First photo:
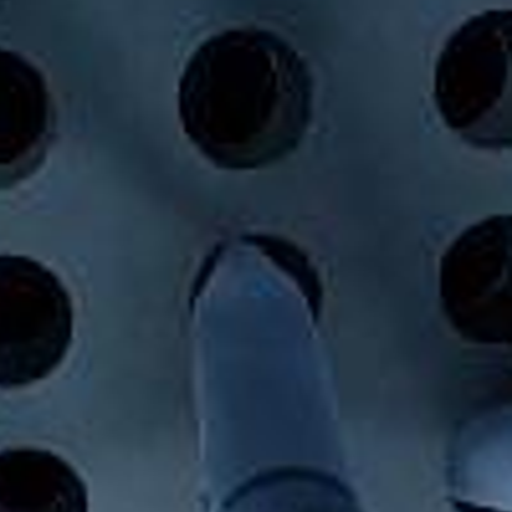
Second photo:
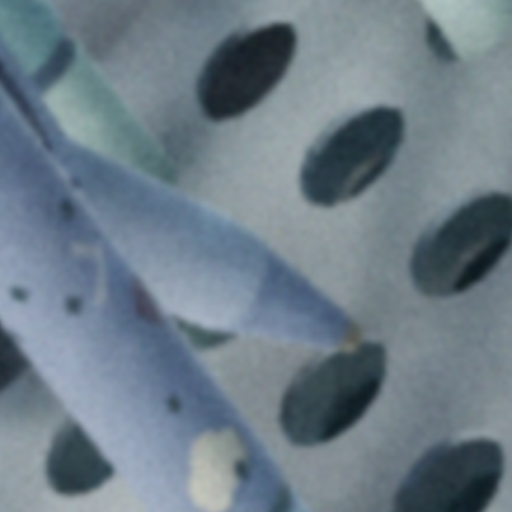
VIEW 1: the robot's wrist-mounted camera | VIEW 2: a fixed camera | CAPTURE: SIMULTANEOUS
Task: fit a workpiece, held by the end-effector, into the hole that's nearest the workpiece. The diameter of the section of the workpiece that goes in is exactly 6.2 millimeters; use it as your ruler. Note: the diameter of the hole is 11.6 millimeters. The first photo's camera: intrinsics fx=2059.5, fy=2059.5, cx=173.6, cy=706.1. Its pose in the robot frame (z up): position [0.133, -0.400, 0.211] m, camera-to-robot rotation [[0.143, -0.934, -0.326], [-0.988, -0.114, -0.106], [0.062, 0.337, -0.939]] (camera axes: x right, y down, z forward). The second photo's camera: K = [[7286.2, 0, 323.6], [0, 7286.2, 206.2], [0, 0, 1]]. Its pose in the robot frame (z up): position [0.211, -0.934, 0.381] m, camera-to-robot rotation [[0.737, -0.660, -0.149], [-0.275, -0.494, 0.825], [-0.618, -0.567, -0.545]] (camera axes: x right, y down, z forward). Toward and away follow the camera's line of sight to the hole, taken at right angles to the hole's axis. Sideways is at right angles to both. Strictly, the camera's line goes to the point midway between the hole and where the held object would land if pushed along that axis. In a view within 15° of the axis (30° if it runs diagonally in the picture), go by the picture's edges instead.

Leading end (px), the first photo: (238,251)
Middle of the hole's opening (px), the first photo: (256,301)
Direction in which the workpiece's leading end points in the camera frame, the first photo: [-0.04, -0.56, 0.83]
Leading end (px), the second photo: (355,339)
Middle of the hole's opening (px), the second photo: (333,390)
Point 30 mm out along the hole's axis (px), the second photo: (113,193)
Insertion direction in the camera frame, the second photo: [0.62, 0.57, 0.55]
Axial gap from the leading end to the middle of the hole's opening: 0.8 mm
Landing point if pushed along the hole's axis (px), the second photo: (361,344)
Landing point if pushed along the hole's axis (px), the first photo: (237,249)
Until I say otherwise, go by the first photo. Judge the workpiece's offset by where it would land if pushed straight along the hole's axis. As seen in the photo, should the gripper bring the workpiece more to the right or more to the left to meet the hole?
It should bring it more to the right.
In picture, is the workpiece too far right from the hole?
No
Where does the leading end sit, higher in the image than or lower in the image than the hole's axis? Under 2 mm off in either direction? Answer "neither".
Higher
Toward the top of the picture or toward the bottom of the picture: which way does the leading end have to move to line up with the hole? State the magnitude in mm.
Down, 4.5 mm
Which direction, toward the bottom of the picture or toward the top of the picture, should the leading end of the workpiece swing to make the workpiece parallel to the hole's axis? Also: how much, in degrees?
Down, 15°
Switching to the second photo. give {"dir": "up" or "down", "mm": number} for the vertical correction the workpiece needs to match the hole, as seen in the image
{"dir": "down", "mm": 4.6}
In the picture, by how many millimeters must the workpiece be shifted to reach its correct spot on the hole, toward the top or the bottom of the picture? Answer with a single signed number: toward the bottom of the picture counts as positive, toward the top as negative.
+4.6 mm
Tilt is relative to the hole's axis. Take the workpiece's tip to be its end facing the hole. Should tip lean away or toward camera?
away
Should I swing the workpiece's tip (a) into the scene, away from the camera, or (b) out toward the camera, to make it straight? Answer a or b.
a
